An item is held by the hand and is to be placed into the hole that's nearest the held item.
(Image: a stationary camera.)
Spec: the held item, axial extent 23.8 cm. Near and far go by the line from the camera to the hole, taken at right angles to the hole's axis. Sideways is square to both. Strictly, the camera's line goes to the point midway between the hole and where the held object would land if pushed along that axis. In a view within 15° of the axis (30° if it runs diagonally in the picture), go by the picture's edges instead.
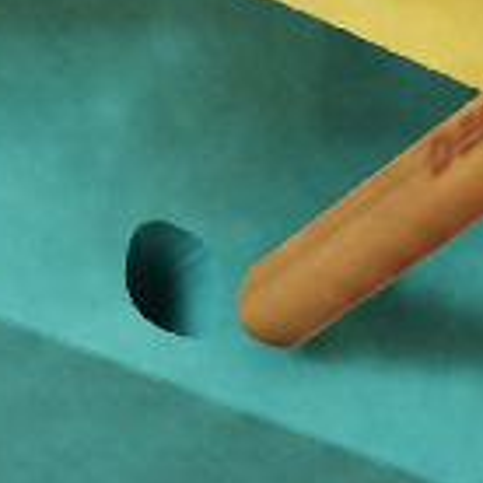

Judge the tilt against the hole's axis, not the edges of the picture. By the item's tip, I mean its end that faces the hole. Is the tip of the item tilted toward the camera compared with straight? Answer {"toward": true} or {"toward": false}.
{"toward": false}
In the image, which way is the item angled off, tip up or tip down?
Tip down
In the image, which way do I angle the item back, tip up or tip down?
Tip up
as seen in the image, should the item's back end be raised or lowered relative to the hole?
it should be lowered.
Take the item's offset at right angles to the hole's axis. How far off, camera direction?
5.3 mm too far from the camera.
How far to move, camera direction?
5.3 mm toward the camera.
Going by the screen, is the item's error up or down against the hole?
The error is down on the screen.
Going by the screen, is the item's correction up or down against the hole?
The correction is up on the screen.
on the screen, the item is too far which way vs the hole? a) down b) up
a
